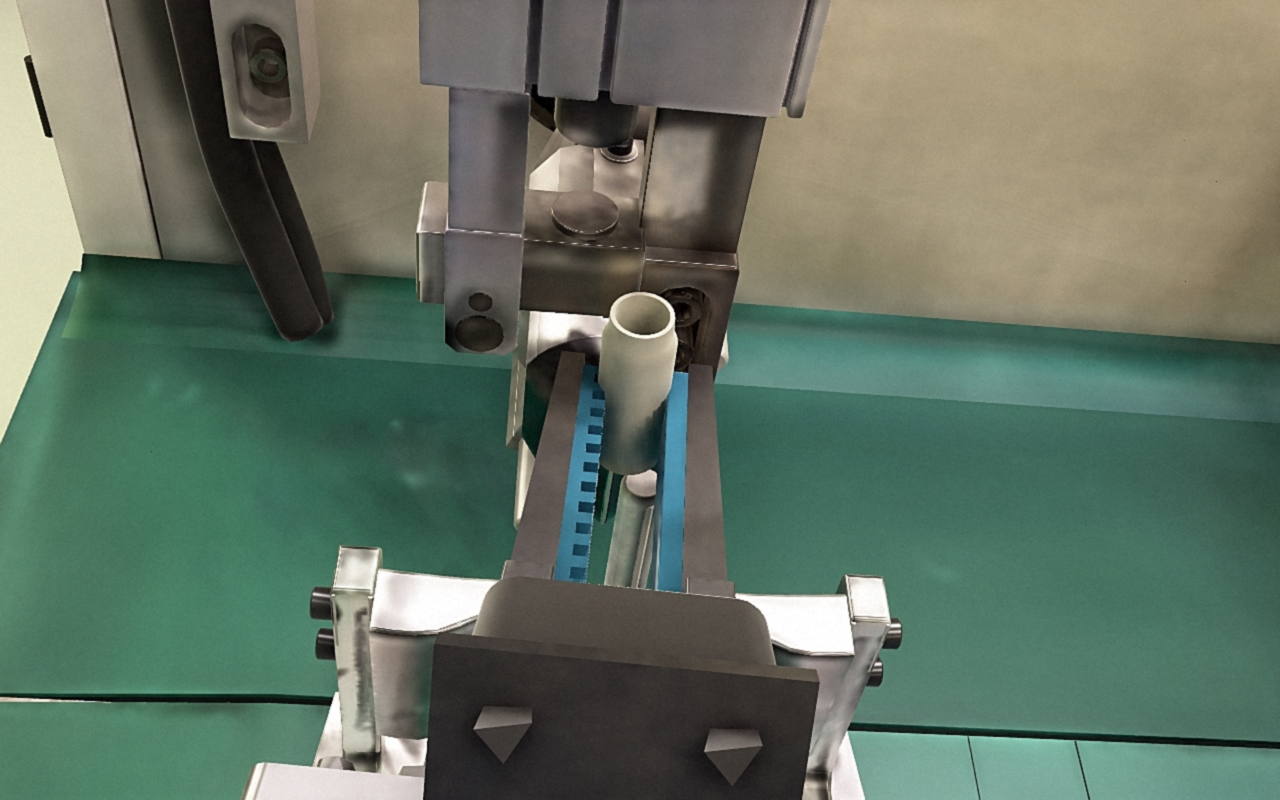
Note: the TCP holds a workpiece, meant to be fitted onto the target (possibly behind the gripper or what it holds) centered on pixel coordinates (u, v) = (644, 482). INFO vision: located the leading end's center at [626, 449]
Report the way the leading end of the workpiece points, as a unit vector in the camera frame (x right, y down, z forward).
[-0.08, 0.65, 0.75]

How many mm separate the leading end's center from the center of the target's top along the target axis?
5.6 mm

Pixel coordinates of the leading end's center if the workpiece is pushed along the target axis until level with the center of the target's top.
[622, 471]

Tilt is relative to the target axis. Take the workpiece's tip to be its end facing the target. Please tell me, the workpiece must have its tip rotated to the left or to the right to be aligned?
To the left.

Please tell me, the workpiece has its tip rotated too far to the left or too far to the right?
Too far to the right.

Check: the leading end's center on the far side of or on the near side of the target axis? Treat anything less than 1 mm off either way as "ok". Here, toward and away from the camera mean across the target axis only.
far side

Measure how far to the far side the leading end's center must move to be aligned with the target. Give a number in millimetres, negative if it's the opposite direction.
-1.4

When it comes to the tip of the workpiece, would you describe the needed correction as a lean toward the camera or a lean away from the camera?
Toward

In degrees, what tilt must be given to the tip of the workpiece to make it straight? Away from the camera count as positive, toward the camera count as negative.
-2°
